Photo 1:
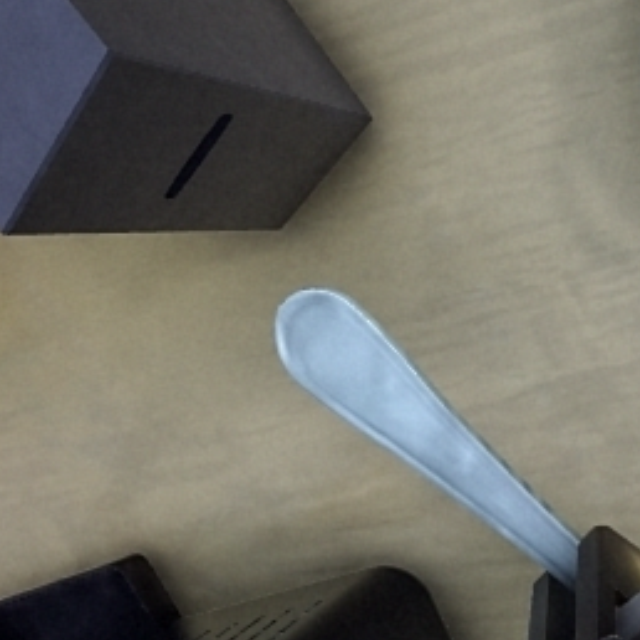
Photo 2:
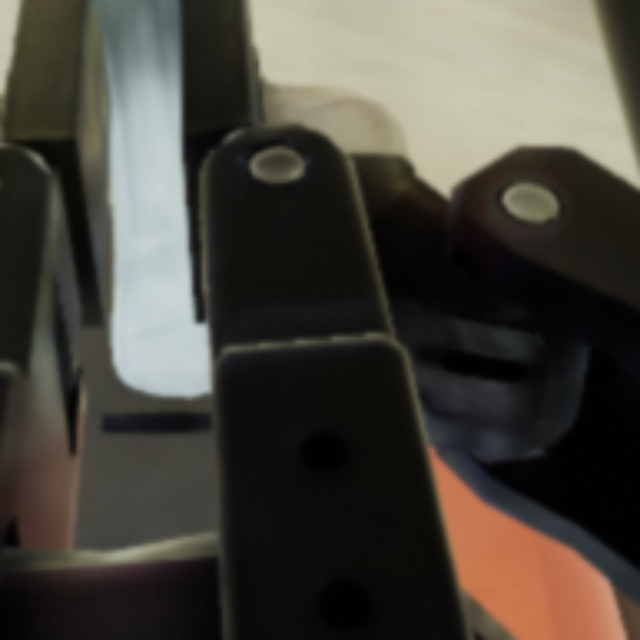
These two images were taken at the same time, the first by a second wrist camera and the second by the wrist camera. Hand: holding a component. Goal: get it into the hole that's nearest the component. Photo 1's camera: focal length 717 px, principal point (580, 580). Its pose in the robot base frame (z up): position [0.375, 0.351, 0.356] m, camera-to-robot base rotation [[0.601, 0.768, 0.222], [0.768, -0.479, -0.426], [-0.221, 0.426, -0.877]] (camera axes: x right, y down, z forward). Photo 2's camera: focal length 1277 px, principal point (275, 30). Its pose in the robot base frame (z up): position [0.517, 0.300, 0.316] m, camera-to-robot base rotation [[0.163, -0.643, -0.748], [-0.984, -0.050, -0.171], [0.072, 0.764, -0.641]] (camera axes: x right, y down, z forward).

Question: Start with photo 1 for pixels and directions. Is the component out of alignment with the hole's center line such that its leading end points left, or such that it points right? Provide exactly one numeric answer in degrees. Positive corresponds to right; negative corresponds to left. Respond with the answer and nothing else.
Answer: -10

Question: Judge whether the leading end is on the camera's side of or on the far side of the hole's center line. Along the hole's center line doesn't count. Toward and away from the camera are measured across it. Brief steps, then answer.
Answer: Photo 1: leading end at (282, 305), hole at (197, 157)
Photo 2: leading end at (188, 390), hole at (161, 422)
Let g be the gap along the axis, d the offset away from photo 1's camera, and s the offset to the right in photo 1
s ≈ -4.8 mm
In photo 1 it looks 24.4 mm out along the axis: 0.9 g + 0.43 d + 0.01 s = 24.4
In photo 2 it looks 5.5 mm out along the axis: 0.41 g + 0.88 d + 0.26 s = 5.5
Solving: g = 30.2 mm, d = -6.4 mm
=> Camera's side
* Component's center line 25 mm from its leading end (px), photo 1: (389, 400)
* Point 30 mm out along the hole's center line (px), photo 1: (309, 297)
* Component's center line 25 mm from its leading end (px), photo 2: (178, 303)
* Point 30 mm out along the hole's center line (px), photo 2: (179, 343)
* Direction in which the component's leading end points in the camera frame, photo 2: [0.01, 0.69, 0.73]
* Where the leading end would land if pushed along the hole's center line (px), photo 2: (169, 466)
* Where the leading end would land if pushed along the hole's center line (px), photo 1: (163, 158)
